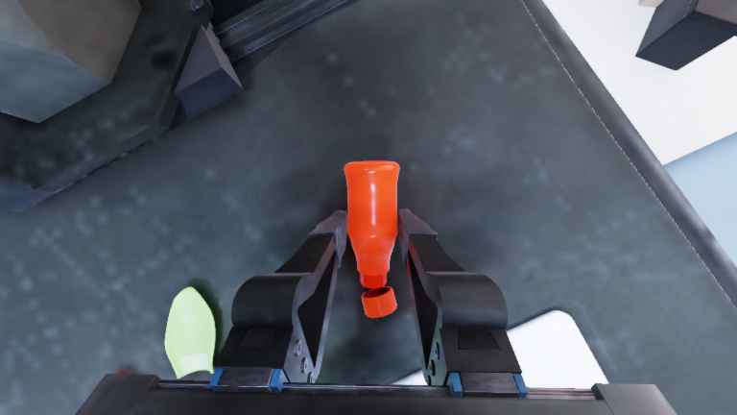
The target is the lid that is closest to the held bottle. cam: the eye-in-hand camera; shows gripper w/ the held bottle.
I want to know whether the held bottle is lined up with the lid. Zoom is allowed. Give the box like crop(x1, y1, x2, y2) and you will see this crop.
crop(290, 210, 420, 340)
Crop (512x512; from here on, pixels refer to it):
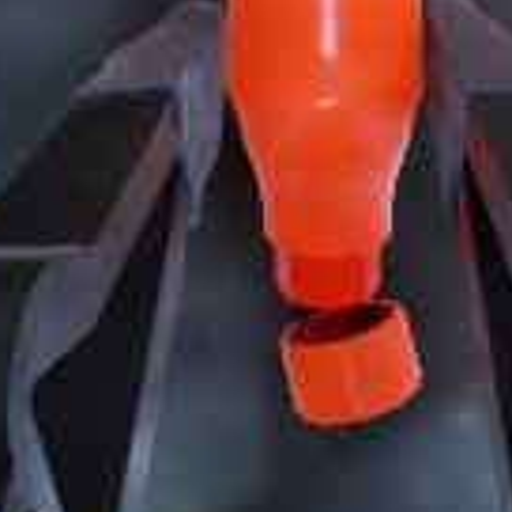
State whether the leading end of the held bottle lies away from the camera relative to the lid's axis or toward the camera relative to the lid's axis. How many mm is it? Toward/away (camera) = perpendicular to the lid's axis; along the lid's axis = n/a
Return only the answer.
toward, 6 mm
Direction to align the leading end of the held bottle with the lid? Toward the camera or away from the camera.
away
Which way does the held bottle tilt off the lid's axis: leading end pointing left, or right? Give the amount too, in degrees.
left, 12 degrees
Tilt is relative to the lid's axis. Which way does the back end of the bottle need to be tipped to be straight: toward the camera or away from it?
The back end needs to be tipped away from the camera.
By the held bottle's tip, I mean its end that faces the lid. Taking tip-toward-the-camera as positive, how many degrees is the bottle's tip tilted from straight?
-15 degrees
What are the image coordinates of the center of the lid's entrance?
(340, 322)
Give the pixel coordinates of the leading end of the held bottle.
(328, 284)
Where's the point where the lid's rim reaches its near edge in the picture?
(345, 338)
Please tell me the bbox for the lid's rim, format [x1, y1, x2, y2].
[288, 302, 393, 344]
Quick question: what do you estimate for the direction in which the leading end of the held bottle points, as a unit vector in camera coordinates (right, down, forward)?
[0.02, 0.97, 0.22]
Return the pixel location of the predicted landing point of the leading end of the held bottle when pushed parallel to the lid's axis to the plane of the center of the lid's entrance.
(341, 333)
